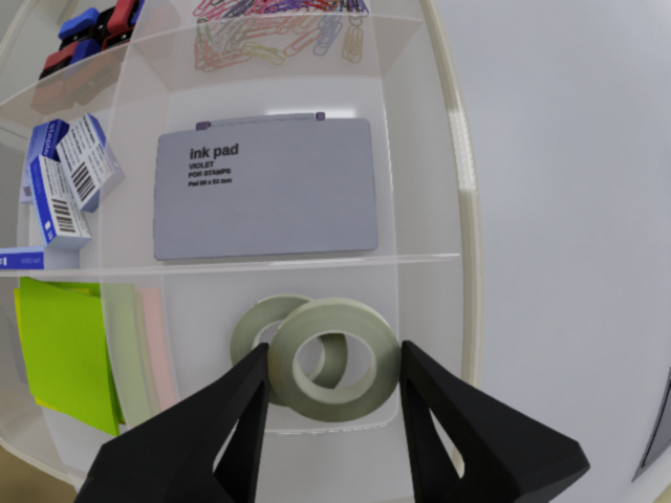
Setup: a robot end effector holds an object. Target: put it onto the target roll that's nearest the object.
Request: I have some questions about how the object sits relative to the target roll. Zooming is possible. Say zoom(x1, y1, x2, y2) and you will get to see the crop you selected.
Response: zoom(110, 130, 460, 480)
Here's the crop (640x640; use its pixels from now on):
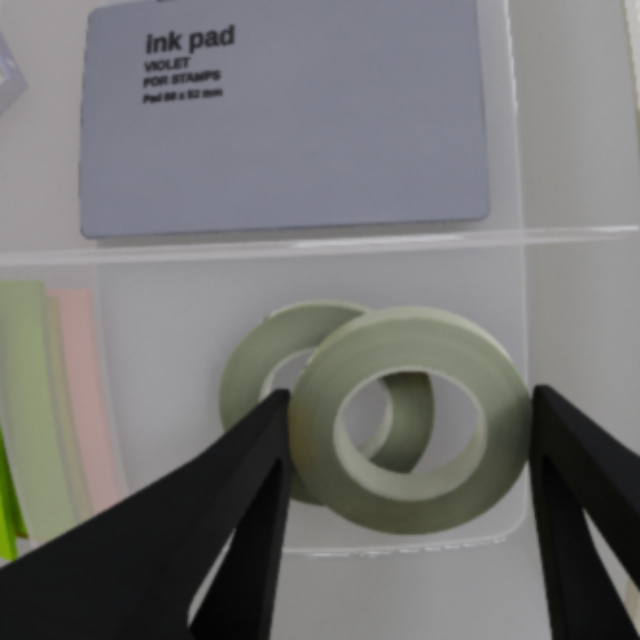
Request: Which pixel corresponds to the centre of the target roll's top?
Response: (325, 411)
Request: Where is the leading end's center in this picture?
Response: (410, 417)
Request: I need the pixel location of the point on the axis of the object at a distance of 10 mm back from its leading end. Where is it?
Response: (410, 436)
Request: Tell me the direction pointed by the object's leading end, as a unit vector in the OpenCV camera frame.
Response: [-0.01, -0.07, 1.00]
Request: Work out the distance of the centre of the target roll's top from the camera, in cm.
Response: 13.1 cm
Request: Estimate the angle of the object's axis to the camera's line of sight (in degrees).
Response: 24.4°
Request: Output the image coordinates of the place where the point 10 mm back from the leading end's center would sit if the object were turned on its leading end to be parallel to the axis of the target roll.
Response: (413, 433)
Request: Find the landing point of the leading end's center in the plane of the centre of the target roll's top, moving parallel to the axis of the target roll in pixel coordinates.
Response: (407, 407)
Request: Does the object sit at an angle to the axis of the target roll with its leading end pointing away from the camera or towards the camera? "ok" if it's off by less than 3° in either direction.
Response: towards
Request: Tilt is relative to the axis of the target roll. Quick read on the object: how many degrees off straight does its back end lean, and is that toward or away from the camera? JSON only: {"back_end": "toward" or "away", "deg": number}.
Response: {"back_end": "away", "deg": 5.1}
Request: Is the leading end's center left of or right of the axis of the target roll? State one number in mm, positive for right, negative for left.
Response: 19.4
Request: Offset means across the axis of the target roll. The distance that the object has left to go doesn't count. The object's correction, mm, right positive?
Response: -19.4 mm
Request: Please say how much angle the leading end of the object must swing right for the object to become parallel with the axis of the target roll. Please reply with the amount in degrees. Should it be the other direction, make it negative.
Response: -3.4
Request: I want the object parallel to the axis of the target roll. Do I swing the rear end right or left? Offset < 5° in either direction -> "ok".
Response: ok
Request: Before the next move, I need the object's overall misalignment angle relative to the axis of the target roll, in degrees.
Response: 6.1°
